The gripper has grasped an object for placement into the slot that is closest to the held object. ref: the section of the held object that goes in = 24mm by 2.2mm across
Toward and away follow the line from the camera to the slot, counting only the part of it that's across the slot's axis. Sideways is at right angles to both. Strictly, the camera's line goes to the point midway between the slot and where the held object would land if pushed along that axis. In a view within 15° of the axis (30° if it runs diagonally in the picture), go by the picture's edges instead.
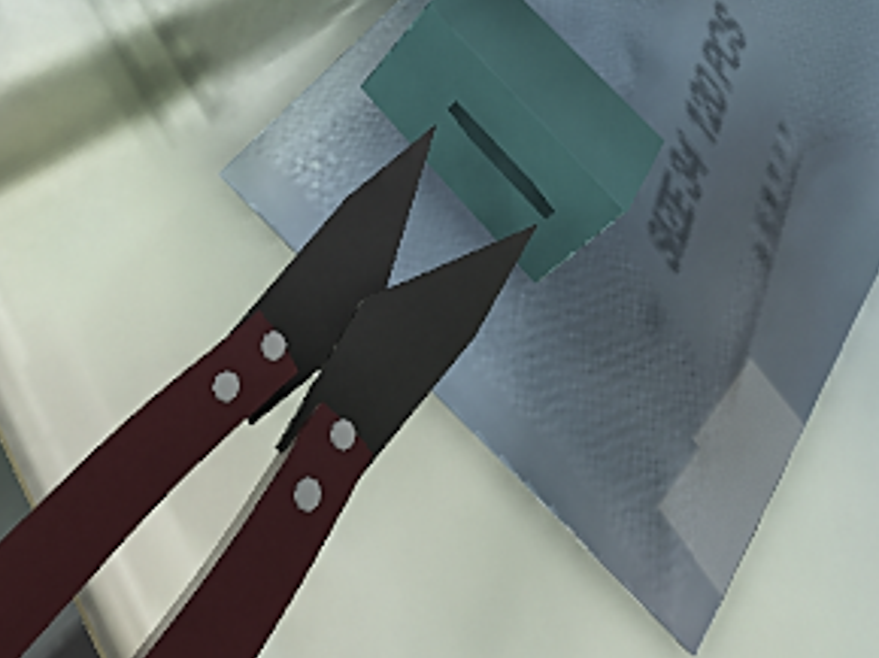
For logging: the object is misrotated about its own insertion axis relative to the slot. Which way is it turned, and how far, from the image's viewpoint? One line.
counterclockwise 5 degrees
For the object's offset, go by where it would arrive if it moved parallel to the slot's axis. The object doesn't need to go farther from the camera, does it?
Yes, it does.
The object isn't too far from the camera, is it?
No, it isn't.
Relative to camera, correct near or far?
Far
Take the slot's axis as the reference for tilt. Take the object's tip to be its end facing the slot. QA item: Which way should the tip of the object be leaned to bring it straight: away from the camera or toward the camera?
The tip should be leaned 5° away from the camera.
